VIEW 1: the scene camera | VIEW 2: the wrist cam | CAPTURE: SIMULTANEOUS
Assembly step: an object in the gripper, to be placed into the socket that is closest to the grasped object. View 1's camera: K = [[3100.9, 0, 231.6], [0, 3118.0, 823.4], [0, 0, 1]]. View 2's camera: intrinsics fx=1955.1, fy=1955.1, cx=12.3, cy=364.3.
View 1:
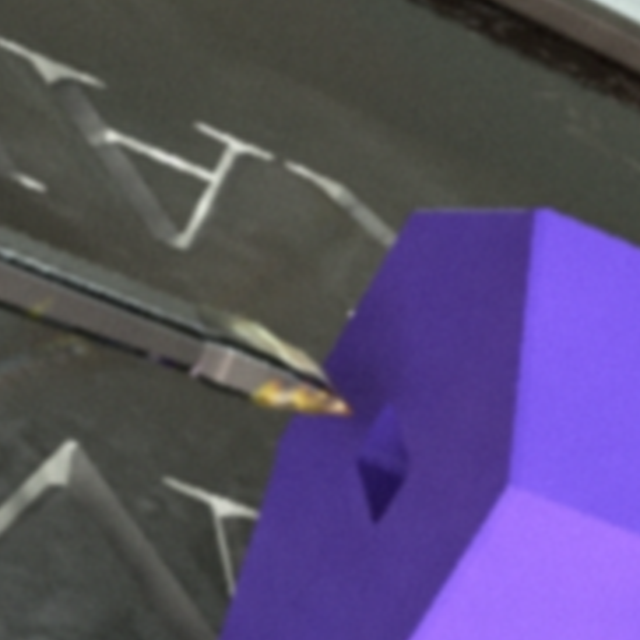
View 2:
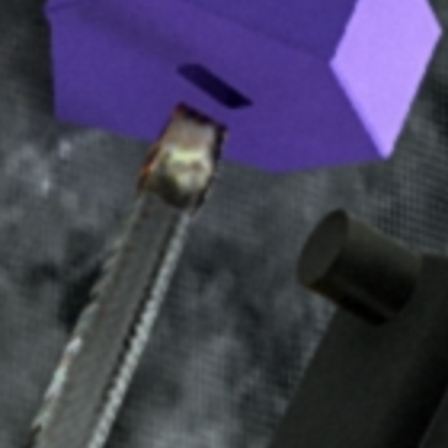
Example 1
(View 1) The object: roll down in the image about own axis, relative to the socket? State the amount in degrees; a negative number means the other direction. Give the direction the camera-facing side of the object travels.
-10

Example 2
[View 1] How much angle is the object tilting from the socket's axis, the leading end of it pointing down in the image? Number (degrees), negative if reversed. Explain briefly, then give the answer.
Leading end at (339, 395)
20 mm back along its center line: (66, 291)
If it were straight, that would be at (66, 287)
The difference has a component of 3.5 px down in the image
At about 15.97 px/mm, that's 3.5 / 15.97 = 0.2 mm
Its rear end leans asin(0.2 / 20) = 1° that way, so its leading end points up in the image
Final answer: -1

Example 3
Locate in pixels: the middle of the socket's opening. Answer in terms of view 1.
(382, 462)

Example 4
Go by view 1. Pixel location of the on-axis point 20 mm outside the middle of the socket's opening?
(114, 358)

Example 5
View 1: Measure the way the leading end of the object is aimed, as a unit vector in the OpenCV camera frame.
[0.88, 0.27, 0.38]

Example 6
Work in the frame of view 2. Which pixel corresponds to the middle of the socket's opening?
(213, 86)

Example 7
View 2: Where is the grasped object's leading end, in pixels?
(204, 114)

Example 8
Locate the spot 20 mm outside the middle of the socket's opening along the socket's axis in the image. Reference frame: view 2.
(142, 246)

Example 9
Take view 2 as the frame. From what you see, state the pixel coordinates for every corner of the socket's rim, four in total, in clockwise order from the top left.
(170, 68), (196, 62), (256, 104), (229, 109)

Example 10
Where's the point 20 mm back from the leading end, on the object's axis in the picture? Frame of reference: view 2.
(133, 280)

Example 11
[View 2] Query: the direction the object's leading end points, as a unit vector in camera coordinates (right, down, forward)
[0.39, -0.90, 0.21]

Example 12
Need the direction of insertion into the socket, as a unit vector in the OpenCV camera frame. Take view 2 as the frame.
[0.40, -0.89, 0.22]

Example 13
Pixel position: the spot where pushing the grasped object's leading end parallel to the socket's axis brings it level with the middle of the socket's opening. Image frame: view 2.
(220, 77)

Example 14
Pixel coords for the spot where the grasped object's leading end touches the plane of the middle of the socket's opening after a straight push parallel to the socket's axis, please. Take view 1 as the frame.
(400, 419)

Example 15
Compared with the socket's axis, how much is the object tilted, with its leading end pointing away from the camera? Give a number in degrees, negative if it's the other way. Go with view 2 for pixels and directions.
-1

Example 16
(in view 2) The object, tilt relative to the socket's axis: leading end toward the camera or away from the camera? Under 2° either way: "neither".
neither
